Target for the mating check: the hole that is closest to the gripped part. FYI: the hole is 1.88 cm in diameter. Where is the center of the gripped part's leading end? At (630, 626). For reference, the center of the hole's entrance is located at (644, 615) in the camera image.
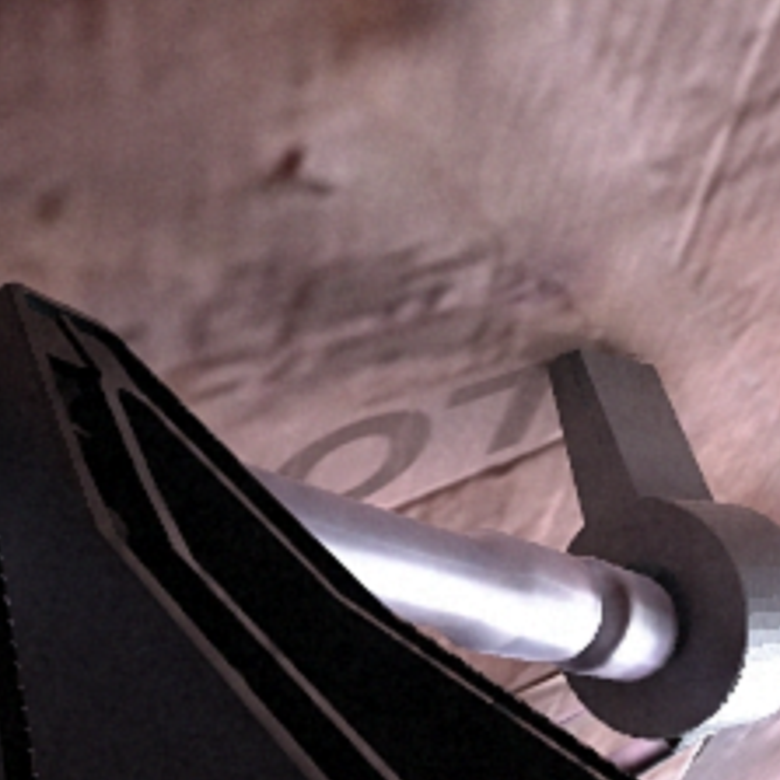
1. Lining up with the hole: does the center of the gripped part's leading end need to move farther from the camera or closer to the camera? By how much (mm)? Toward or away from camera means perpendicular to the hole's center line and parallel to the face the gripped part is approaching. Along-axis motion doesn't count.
closer, 1.0 mm
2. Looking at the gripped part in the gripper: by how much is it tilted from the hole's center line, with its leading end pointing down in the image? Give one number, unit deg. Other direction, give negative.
6
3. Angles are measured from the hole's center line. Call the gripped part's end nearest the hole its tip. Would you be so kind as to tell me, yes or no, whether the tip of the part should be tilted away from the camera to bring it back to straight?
No
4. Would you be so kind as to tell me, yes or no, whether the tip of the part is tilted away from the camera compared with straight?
Yes
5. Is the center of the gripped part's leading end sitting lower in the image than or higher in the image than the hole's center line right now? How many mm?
lower, 1.7 mm
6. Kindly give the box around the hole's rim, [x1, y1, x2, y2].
[599, 561, 691, 672]
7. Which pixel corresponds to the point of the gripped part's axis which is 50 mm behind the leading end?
(528, 599)
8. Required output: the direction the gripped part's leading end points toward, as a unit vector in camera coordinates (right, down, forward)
[0.34, 0.39, 0.86]
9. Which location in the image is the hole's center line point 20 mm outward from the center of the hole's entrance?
(584, 619)
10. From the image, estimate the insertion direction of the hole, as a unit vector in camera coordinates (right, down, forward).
[0.54, 0.25, 0.80]
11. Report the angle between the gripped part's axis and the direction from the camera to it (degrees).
18°
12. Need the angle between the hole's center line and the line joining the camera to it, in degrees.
30°
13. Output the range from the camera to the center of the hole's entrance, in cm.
27.1 cm
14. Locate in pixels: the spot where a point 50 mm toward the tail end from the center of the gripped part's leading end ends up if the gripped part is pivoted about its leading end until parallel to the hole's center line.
(460, 639)
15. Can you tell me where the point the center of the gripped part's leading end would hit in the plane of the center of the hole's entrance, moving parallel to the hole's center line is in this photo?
(640, 626)
